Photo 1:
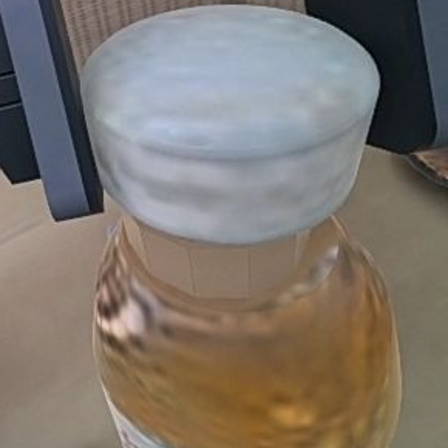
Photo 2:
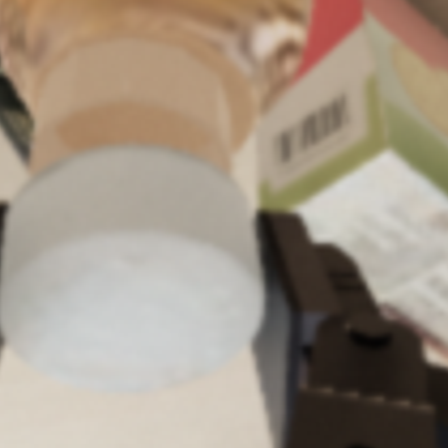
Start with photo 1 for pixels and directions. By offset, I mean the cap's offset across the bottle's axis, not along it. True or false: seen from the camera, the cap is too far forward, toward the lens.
True
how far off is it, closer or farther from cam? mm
closer, 3.3 mm
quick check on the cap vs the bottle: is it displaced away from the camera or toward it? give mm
toward the camera, 3.3 mm
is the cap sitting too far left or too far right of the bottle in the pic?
too far right
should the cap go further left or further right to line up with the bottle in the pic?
further left
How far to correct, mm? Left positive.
1.2 mm
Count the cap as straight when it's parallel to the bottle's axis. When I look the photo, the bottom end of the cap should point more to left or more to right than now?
right
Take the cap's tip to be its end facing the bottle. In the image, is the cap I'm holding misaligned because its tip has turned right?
No
